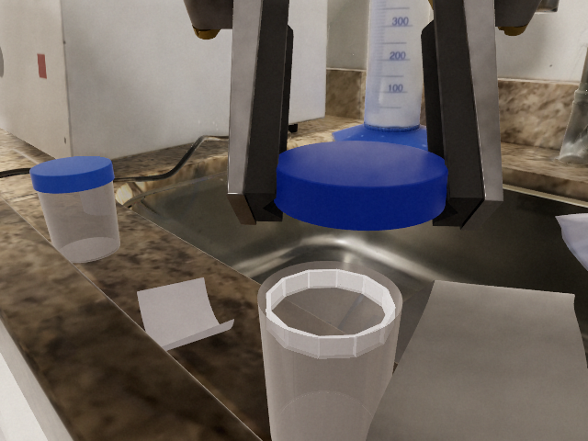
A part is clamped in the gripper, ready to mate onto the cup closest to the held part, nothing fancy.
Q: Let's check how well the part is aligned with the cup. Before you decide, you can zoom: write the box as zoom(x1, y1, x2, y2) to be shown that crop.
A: zoom(220, 70, 560, 410)
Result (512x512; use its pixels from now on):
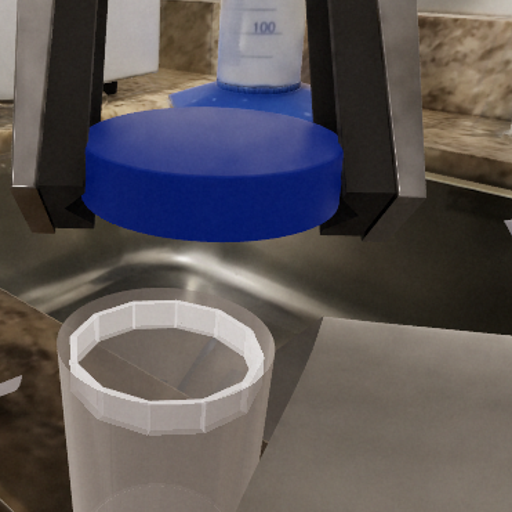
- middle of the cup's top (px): (164, 346)
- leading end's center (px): (207, 190)
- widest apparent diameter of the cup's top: 193 px
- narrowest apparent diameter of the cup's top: 104 px
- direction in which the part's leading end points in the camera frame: [0.01, 0.92, 0.39]
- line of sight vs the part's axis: 70 degrees
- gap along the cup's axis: 34.4 mm
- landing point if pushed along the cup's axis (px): (200, 353)
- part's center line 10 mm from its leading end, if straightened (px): (209, 136)
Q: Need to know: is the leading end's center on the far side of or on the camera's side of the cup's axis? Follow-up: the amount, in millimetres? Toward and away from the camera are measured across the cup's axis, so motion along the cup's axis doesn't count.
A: 2.0 mm to the camera's side
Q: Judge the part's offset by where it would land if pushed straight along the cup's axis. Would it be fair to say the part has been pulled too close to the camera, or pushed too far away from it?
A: pulled
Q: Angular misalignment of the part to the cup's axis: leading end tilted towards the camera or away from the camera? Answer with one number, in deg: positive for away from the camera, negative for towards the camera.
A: 0
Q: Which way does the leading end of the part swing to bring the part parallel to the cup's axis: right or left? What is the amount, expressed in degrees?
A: 0 degrees
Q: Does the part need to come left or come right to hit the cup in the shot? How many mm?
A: Left, 7.2 mm
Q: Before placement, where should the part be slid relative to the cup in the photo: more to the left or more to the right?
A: It should be slid more to the left.
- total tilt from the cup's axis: 0 degrees
